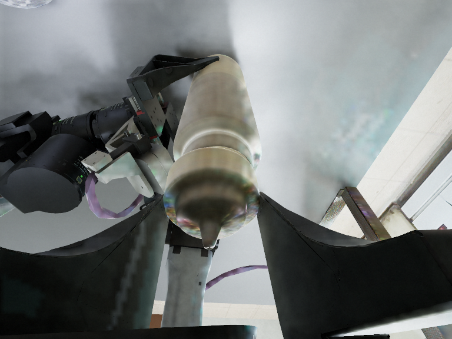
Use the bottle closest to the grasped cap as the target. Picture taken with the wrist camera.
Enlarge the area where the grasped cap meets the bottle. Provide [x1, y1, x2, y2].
[120, 70, 300, 250]
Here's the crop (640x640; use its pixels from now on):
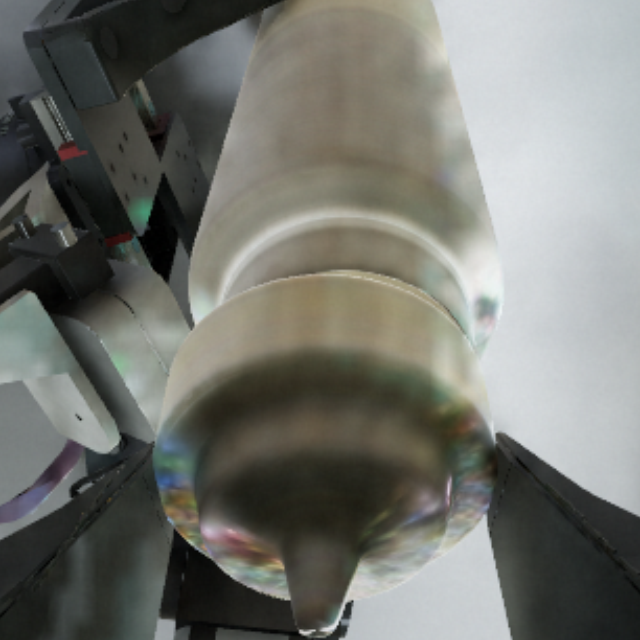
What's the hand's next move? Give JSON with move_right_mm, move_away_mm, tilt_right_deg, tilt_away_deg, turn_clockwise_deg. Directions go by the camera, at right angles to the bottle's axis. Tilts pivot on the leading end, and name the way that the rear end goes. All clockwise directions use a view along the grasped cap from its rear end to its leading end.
{"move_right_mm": 3.3, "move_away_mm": 2.6, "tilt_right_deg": -1, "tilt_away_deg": 0, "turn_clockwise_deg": 0}
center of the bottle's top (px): (345, 377)
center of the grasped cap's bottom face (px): (328, 404)
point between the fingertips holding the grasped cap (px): (327, 429)
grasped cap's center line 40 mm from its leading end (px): (326, 584)
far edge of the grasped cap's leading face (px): (326, 507)
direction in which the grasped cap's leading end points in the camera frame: [-0.04, -0.63, 0.78]
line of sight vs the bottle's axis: 40.2°
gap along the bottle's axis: 10.8 mm
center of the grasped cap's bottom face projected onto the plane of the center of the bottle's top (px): (329, 367)
